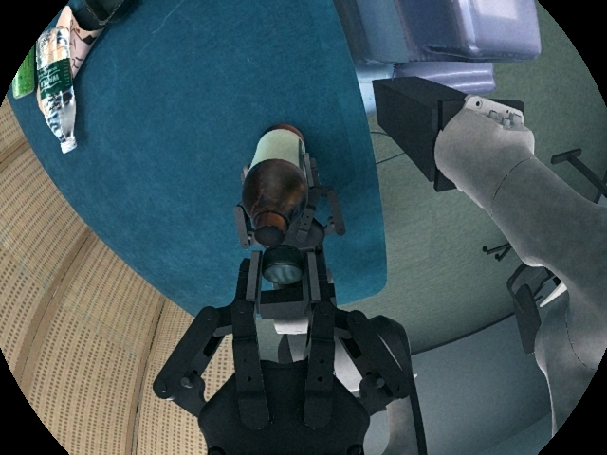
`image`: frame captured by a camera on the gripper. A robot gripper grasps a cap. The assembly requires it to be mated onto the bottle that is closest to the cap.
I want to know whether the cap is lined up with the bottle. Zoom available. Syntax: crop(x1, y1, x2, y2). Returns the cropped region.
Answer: crop(220, 190, 320, 290)
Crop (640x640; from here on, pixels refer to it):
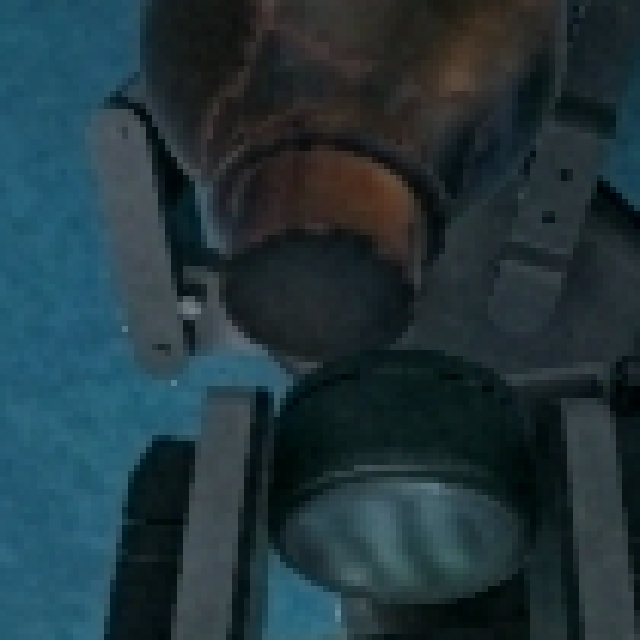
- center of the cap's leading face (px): (403, 427)
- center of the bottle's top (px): (318, 297)
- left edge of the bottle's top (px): (217, 288)
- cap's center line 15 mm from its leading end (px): (401, 539)
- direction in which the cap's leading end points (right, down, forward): [-0.04, -0.71, 0.70]
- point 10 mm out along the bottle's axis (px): (311, 356)
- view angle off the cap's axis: 53°
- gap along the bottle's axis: 23.5 mm
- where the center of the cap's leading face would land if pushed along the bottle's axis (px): (410, 280)
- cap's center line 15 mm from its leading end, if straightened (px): (398, 536)
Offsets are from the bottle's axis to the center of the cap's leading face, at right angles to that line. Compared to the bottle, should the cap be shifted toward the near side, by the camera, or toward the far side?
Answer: Toward the far side, 4.4 mm.
